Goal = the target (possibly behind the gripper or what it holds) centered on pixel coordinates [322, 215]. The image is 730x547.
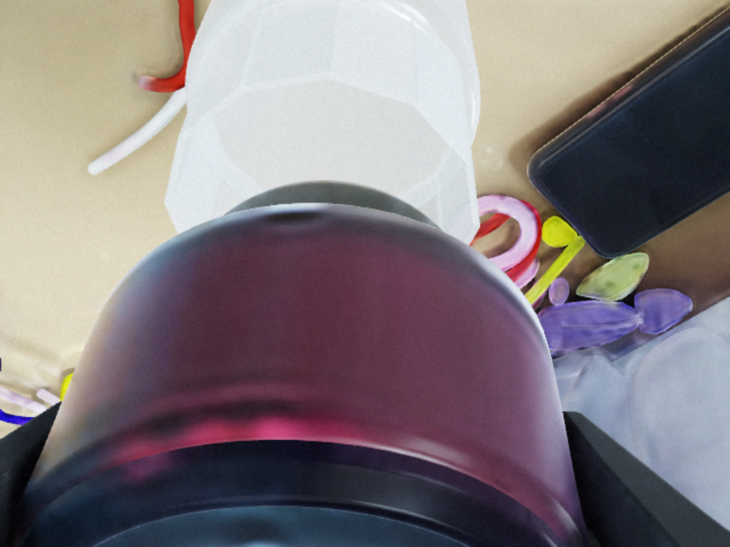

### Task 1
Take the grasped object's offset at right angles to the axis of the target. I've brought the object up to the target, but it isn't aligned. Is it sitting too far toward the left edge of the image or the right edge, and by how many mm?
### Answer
The right edge, 3 mm
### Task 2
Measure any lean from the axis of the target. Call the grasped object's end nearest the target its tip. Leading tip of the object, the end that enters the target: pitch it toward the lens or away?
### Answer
Toward the lens
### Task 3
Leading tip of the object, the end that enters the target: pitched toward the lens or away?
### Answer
Away
